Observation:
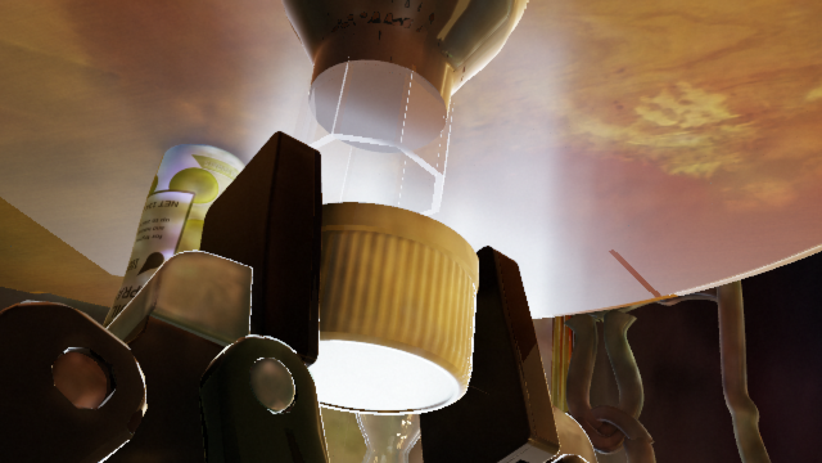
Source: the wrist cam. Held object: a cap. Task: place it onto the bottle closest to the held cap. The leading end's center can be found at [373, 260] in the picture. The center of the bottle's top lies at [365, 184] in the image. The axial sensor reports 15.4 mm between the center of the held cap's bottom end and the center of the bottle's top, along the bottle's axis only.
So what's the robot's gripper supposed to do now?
Shift the cap 3.4 mm left and 2.6 mm away from the camera. Then guide it straight on.
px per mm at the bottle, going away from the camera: 3.3
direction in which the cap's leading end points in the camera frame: [0.10, -0.85, 0.51]
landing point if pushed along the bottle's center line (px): [386, 179]
